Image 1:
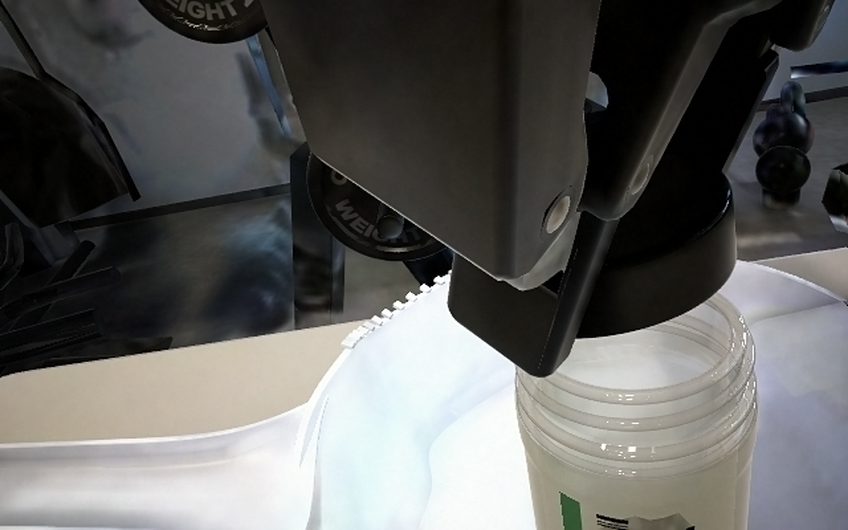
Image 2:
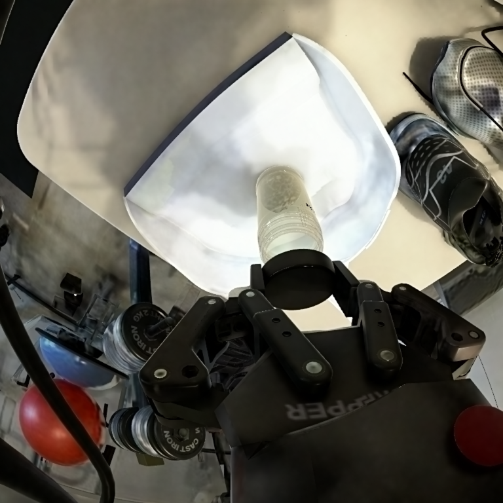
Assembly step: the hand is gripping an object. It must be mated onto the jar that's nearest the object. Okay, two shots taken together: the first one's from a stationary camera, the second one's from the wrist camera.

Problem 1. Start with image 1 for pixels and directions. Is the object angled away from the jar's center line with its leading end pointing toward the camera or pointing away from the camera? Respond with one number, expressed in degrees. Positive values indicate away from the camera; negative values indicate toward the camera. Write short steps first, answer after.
If it were straight, the object would be seen about 59° from end-on
It's seen about 61° from end-on
Its tail end leans 61 - 59 = 2° away from the camera, so its leading end points toward the camera
=> -2
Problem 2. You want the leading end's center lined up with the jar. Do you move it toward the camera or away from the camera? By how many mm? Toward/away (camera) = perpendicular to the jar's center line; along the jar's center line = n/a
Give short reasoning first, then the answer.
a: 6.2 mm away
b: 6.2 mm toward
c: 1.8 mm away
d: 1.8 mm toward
Image 1: leading end at [593, 261], jar at [627, 323]
Image 2: leading end at [296, 274], jar at [293, 254]
Let g be the gap along the axis, d the offset away from image 1's camera, and s the offset to the right in image 1
s ≈ -5.9 mm
In image 1 it looks 11.8 mm out along the axis: 0.81 g + 0.59 d + 0.02 s = 11.8
In image 2 it looks 0.2 mm across the axis (right is positive): -0.95 d - 0.32 s = 0.2
Solving: g = 13.4 mm, d = 1.8 mm
=> d
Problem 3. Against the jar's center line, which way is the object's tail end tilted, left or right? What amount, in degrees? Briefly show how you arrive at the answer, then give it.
Leading end at [593, 261]
10 mm back along its center line: [585, 215]
If it were straight, that would be at [590, 215]
The difference has a component of 4.8 px left
At about 5.6 px/mm, that's 4.8 / 5.6 = 0.9 mm
Its tail end leans asin(0.9 / 10) = 5° that way, so its leading end points right
=> Left, 5 degrees
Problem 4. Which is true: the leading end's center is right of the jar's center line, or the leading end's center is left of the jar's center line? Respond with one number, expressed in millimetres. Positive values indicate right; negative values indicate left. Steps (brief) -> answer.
Leading end at [593, 261], jar at [627, 323]
Gap along the axis ≈ 13.4 mm
Pushed straight on, it lands at [596, 319]
Its miss has a component of 30.7 px left
Scale that way ≈ 5.24 px/mm
Offset = 30.7 / 5.24 = 5.9 mm
=> -5.9
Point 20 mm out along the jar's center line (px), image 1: [624, 234]
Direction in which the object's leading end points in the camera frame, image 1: [0.25, 0.86, 0.45]
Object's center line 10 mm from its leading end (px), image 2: [299, 287]
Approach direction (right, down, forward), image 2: [0.00, -0.66, 0.75]
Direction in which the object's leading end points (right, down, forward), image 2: [-0.02, -0.72, 0.69]
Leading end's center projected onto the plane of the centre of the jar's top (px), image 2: [294, 260]
